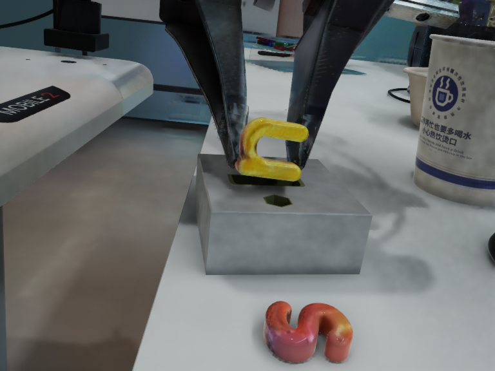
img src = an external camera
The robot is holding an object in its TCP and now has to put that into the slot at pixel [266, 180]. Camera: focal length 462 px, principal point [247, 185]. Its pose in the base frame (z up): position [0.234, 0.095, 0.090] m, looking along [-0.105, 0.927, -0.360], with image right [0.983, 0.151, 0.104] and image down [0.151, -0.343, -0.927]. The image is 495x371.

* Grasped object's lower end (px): [266, 177]
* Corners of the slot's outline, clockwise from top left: [231, 174], [295, 177], [302, 186], [234, 183]
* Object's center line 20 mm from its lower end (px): [276, 123]
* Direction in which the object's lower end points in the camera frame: [-0.17, 0.96, 0.22]
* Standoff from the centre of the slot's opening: 6.7 mm
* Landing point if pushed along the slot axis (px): [264, 193]

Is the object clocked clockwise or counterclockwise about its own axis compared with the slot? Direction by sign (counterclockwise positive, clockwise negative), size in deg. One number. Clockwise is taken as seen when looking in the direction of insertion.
-1

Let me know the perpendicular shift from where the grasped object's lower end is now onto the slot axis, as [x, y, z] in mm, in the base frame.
[-1.1, 14.7, 0.0]

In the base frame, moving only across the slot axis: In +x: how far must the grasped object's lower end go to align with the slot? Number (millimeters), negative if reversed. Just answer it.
-1.1

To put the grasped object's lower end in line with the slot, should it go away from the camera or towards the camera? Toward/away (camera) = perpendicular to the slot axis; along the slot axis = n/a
Away

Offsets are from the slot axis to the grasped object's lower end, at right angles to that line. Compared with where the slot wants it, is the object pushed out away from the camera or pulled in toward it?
Pulled in

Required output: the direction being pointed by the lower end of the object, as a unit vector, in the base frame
[-0.04, -0.15, -0.99]

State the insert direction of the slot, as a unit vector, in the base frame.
[0.00, 0.00, -1.00]

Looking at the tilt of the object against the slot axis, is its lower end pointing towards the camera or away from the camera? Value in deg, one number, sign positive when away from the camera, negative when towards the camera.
-9

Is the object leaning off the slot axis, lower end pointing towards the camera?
Yes
